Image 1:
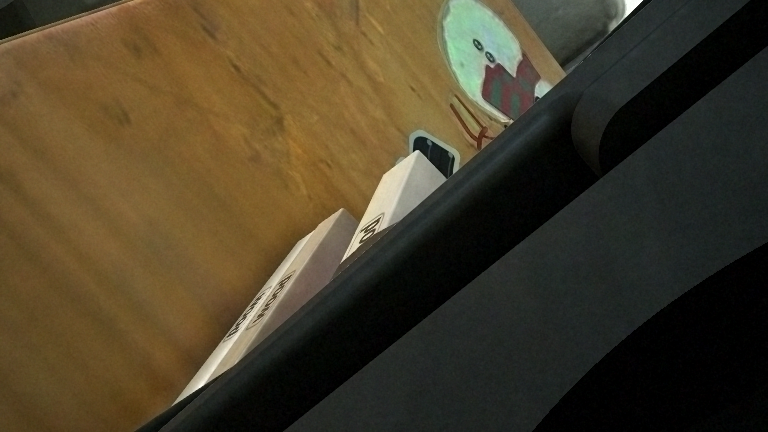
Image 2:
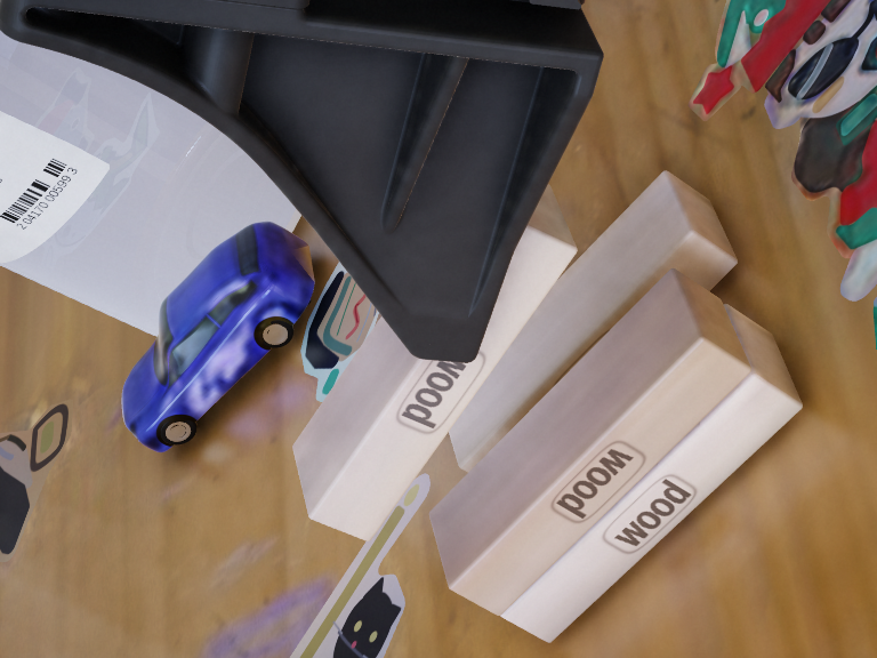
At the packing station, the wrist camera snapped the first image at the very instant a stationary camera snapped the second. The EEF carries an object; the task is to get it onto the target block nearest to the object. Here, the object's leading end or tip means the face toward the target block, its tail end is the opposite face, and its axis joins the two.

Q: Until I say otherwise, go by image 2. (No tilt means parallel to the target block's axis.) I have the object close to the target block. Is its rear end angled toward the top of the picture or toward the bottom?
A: Bottom
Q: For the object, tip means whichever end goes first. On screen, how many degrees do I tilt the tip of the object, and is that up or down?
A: 7°, down
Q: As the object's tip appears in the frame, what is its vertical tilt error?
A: Tip tilted up
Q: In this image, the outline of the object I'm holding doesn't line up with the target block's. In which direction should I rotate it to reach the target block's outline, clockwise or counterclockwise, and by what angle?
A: Clockwise, 2°.
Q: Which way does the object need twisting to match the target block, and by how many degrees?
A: Clockwise, 2°
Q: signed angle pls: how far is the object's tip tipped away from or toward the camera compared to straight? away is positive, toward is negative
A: -4°
